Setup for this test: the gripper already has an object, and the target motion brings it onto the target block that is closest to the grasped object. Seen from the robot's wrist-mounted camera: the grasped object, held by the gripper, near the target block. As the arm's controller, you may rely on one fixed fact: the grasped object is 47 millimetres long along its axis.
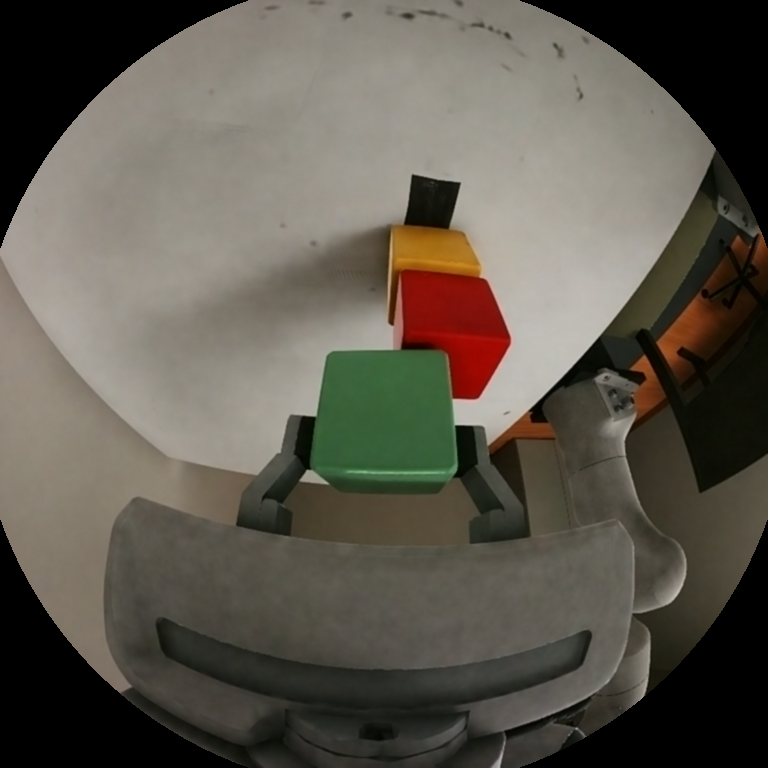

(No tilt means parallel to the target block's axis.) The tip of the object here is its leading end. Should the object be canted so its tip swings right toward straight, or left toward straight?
Left
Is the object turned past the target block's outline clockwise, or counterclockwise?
counterclockwise
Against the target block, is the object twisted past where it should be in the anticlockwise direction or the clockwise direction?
anticlockwise
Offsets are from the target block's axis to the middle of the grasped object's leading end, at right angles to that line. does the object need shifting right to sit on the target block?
yes
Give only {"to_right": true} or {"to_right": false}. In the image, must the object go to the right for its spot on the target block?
{"to_right": true}
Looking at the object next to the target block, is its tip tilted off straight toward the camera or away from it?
Its tip is tilted off toward the camera.
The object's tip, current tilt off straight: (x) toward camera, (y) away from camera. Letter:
x
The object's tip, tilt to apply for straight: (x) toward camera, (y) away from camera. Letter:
y
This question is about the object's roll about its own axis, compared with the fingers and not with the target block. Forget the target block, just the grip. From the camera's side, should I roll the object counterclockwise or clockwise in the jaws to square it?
clockwise
